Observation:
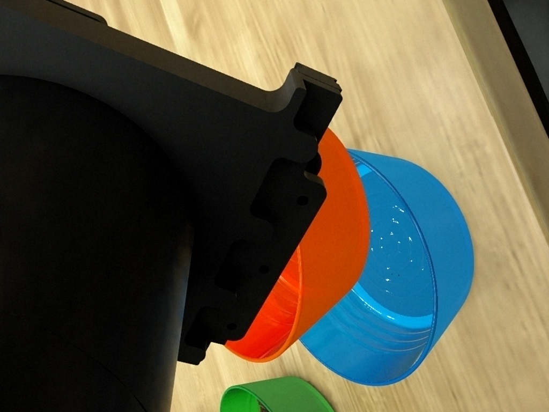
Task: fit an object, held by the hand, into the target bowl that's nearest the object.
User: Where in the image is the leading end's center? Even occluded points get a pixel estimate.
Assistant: (300, 207)
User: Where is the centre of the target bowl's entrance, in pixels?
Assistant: (330, 266)
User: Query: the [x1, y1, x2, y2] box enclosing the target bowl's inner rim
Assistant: [262, 150, 431, 383]
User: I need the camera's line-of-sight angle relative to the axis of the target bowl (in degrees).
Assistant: 51
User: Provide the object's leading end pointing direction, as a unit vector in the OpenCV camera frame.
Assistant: [0.80, -0.22, 0.56]
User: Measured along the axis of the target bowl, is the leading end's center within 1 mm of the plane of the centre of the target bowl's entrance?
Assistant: No
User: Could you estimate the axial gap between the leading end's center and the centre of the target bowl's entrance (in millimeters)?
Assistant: 4.4
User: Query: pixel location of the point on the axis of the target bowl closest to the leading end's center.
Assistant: (324, 269)
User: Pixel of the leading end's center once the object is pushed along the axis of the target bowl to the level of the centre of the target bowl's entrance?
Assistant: (306, 205)
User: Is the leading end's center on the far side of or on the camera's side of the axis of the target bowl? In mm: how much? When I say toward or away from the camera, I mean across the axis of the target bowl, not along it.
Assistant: 2.7 mm to the far side
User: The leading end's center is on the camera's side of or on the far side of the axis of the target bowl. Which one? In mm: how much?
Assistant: 2.7 mm to the far side
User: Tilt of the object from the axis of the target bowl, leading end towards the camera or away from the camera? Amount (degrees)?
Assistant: 1 degree towards
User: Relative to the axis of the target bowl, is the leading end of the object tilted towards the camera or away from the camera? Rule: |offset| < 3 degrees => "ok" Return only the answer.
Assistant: ok
